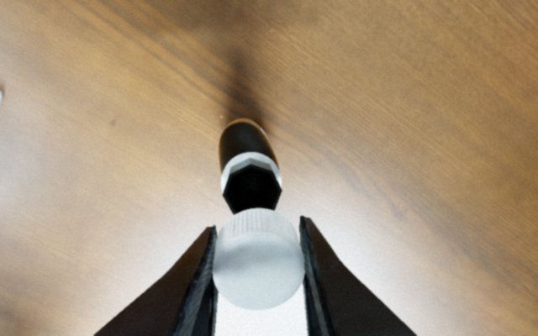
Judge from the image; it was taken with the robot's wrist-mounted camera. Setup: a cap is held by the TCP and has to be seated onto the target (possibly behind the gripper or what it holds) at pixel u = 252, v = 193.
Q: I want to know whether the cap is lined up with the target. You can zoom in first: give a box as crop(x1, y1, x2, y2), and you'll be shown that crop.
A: crop(170, 140, 350, 320)
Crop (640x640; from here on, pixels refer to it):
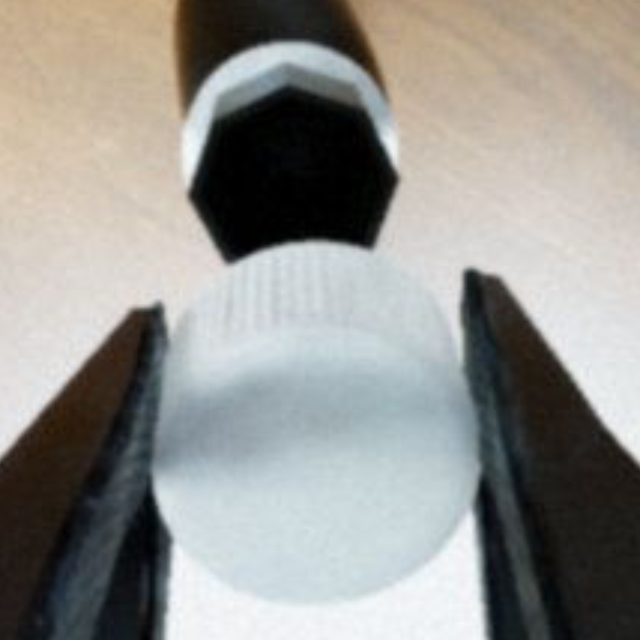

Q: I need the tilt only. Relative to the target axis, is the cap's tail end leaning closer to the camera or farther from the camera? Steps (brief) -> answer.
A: Leading end at [312, 375]
10 mm back along its center line: [316, 432]
If it were straight, that would be at [317, 429]
The difference has a component of 3.2 px farther from the camera
At about 9.36 px/mm, that's 3.2 / 9.36 = 0.3 mm
Its tail end leans asin(0.3 / 10) = 2° that way, so its leading end points closer to the camera
So: farther

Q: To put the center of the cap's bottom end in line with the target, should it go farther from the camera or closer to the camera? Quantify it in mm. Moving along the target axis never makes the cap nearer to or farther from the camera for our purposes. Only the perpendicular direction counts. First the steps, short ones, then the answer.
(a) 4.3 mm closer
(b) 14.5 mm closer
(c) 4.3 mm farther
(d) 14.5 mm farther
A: Leading end at [312, 375], target at [295, 187]
Gap along the axis ≈ 18.1 mm
Pushed straight on, it lands at [305, 299]
Its miss has a component of 112.0 px farther from the camera
Scale that way ≈ 7.71 px/mm
Offset = 112.0 / 7.71 = 14.5 mm
So: b
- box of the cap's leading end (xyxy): [165, 240, 455, 499]
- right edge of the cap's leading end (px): [456, 359]
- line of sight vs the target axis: 19°
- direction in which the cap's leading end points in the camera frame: [-0.08, -0.27, 0.96]
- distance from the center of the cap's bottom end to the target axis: 14.5 mm
